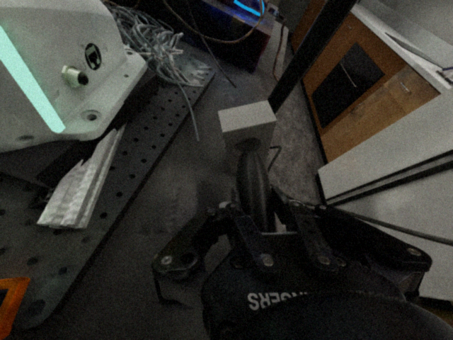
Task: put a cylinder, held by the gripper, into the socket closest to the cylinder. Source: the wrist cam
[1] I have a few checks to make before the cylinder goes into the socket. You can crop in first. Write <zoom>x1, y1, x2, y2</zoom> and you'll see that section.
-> <zoom>200, 110, 360, 270</zoom>
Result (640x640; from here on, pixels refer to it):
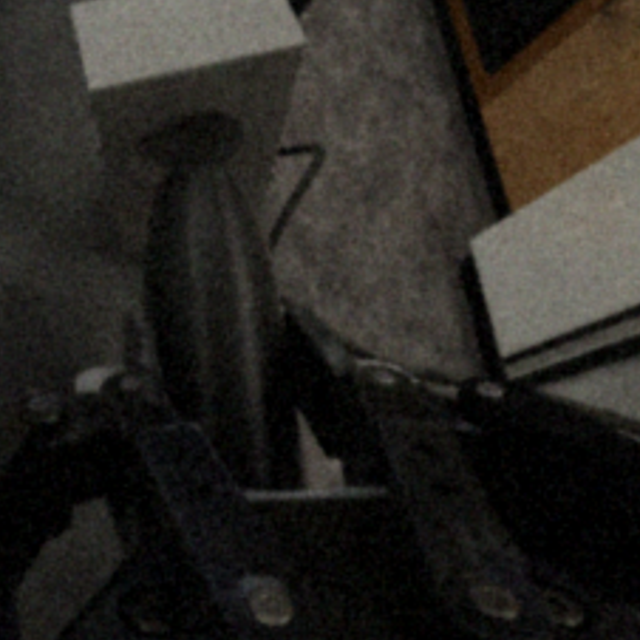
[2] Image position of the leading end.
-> (197, 180)
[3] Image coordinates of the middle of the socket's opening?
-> (187, 149)
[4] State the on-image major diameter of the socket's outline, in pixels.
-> 119 px
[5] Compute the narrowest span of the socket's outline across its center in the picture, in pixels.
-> 65 px
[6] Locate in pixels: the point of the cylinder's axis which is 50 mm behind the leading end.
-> (213, 341)
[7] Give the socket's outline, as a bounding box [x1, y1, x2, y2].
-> [130, 110, 245, 183]
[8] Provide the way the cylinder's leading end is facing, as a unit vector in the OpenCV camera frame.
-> [-0.04, -0.93, 0.36]
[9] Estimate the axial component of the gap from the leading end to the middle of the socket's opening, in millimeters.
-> 11.8 mm
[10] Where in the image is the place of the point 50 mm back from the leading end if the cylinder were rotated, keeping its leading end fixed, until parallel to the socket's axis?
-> (244, 332)
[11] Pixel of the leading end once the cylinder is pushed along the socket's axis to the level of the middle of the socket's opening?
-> (187, 149)
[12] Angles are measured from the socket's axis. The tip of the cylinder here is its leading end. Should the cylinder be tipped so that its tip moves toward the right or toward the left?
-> Its tip should move toward the left.
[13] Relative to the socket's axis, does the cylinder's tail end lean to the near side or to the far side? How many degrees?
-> far side, 4 degrees
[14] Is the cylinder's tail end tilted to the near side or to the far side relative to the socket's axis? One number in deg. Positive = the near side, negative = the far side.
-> -4
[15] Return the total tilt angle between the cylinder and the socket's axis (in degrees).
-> 11 degrees
